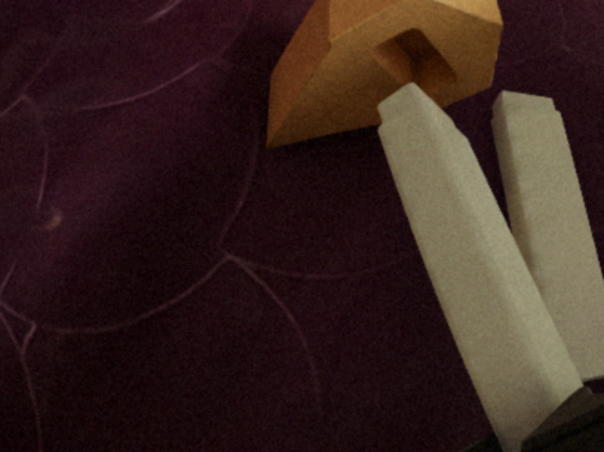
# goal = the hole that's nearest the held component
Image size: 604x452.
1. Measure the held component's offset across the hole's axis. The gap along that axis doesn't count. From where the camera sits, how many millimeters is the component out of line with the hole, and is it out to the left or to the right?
2.2 mm, to the left
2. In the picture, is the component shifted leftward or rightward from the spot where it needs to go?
It's shifted leftward.
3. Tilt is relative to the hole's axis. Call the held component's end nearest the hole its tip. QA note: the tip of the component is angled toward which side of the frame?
Left
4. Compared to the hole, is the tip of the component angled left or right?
Left.
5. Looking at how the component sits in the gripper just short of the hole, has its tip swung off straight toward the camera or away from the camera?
Its tip has swung 4.0° away from the camera.
